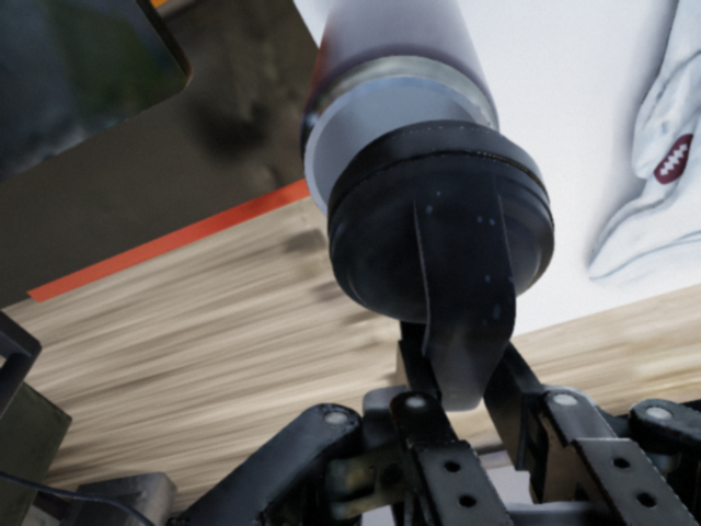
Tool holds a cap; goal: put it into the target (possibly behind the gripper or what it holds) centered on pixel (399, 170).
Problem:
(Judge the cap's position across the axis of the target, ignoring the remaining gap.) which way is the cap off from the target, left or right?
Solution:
right
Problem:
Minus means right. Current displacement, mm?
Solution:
-11.5 mm
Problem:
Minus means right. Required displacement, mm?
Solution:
11.5 mm
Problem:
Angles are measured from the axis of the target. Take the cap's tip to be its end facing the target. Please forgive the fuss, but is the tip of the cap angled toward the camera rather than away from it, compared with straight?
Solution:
Yes
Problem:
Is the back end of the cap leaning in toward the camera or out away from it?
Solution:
away
